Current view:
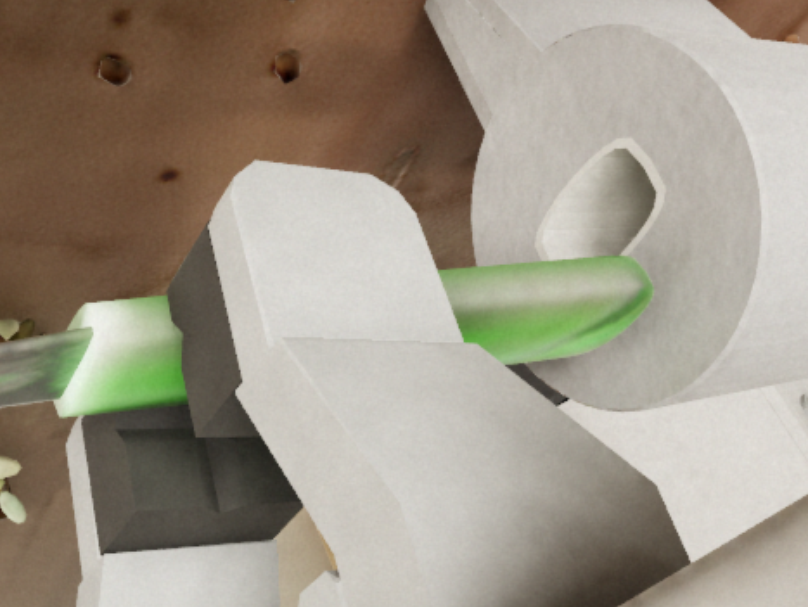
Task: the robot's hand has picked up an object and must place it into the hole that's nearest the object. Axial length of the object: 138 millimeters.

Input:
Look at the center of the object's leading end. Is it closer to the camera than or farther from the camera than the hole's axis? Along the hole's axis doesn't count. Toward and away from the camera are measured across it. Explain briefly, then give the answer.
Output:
Leading end at [630, 302], hole at [596, 219]
Gap along the axis ≈ 2.7 mm
Pushed straight in, it lands at [645, 300]
Its miss has a component of 41.9 px closer to the camera
Scale that way ≈ 5.97 px/mm
Offset = 41.9 / 5.97 = 7.0 mm
Answer: Closer
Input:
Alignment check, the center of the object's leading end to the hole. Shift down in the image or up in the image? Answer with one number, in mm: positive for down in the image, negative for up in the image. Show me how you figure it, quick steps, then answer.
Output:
Leading end at [630, 302], hole at [596, 219]
Gap along the axis ≈ 2.7 mm
Pushed straight in, it lands at [645, 300]
Its miss has a component of 85.2 px down in the image
Scale that way ≈ 7.78 px/mm
Offset = 85.2 / 7.78 = 11.0 mm
Answer: -11.0
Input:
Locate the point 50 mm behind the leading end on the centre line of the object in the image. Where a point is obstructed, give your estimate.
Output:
[288, 335]
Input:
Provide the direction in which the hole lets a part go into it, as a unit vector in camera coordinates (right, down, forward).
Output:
[0.81, -0.03, 0.59]
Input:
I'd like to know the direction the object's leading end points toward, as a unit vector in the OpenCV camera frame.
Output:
[0.81, -0.02, 0.59]
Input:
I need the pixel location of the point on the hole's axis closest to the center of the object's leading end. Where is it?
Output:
[581, 219]
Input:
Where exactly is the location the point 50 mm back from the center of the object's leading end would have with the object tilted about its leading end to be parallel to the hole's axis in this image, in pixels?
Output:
[287, 339]
